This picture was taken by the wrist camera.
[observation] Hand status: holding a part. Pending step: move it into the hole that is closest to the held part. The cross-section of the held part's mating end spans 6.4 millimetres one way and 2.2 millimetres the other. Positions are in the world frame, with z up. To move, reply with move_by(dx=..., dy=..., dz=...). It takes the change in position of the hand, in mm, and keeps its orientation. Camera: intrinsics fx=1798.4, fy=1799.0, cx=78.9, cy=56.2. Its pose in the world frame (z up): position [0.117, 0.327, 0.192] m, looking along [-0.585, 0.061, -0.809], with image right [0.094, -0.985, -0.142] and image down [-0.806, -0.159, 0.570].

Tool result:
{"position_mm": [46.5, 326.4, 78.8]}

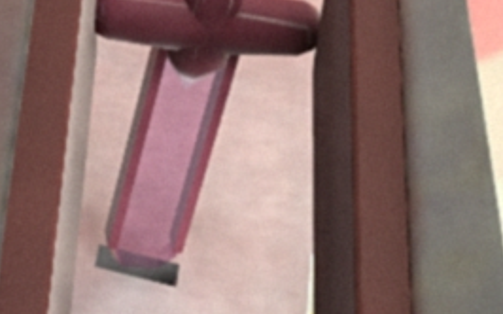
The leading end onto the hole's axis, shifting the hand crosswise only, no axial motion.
move_by(dx=0.0, dy=-0.1, dz=-0.1)
